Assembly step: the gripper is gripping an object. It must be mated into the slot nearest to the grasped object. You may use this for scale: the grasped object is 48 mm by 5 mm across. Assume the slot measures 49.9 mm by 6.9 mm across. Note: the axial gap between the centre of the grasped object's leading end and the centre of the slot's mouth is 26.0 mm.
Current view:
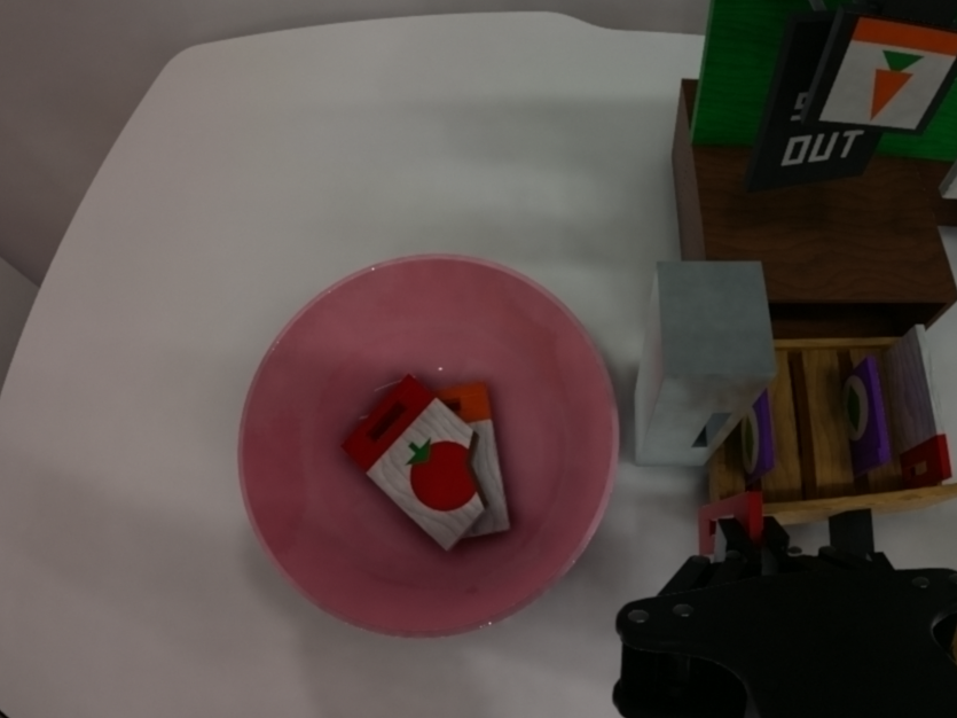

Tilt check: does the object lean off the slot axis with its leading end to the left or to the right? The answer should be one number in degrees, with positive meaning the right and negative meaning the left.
1
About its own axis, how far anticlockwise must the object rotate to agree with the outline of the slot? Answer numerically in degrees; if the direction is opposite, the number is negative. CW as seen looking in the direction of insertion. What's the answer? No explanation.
10
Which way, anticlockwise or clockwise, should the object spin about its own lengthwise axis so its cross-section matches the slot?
anticlockwise
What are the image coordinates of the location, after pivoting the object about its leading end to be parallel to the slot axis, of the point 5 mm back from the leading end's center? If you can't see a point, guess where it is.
[727, 514]
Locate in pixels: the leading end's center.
[726, 500]
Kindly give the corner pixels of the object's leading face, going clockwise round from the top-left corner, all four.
[697, 507], [747, 491], [761, 490], [709, 507]
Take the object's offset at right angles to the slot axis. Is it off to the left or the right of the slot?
right
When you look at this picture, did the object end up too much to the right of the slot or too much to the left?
right
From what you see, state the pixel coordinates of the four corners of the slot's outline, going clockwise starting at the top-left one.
[712, 413], [732, 412], [706, 447], [690, 447]
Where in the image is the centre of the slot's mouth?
[709, 432]
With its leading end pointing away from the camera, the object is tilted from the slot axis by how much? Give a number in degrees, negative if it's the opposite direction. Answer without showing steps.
-1
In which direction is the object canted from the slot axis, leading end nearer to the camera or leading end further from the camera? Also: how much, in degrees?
1° nearer
